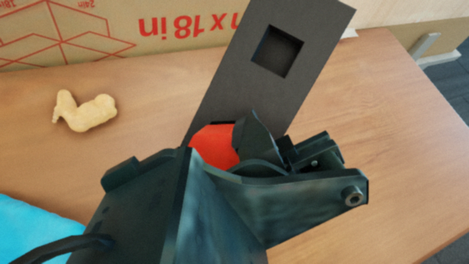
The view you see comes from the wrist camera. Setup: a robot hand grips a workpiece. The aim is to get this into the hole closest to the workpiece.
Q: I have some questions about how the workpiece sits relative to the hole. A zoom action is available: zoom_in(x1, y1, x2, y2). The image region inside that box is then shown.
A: zoom_in(170, 100, 280, 210)
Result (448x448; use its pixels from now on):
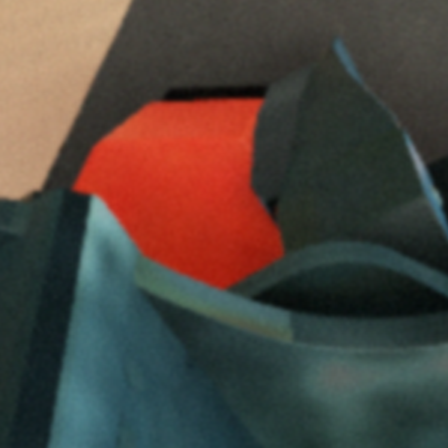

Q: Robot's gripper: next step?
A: Tilt the workpiece's tail end 3° to the left and 2° toward the top of the picture, pivoting on its leading end. Then guide it straight in.
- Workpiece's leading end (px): (217, 204)
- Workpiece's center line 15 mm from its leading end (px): (199, 236)
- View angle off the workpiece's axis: 18°
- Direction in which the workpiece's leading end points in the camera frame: [0.11, -0.20, 0.97]
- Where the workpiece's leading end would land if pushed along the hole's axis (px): (233, 187)
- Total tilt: 4°
